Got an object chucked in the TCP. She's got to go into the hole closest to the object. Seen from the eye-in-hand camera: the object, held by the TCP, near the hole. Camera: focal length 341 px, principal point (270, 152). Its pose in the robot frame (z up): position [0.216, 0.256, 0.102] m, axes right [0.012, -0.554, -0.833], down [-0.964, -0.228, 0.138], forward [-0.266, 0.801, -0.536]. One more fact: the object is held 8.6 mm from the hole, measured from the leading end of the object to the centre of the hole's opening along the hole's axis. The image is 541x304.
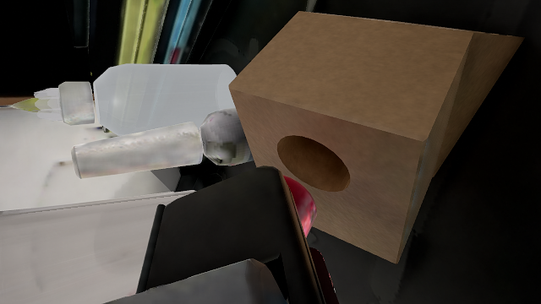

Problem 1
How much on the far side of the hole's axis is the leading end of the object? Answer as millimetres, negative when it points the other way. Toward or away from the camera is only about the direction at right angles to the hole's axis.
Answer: +0.3
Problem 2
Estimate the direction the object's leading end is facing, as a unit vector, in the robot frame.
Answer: [0.43, 0.32, -0.84]
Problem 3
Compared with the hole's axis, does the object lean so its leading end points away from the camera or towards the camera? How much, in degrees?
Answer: Away, 9°
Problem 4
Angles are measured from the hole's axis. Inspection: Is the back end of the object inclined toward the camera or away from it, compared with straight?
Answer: The back end is inclined 9° toward the camera.
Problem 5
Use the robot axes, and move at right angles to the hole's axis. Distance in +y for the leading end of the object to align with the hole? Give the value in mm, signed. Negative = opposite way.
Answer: -0.5
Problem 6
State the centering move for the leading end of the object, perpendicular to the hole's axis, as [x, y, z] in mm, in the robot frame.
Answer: [0.0, -0.5, -0.2]
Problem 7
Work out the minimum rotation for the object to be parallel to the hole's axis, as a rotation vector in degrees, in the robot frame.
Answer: [-2, -8, -4]
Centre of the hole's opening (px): (312, 165)
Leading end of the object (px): (290, 195)
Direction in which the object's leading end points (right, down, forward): [0.53, -0.60, 0.60]
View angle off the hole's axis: 59°
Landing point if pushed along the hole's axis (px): (309, 164)
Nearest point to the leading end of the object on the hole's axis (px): (292, 195)
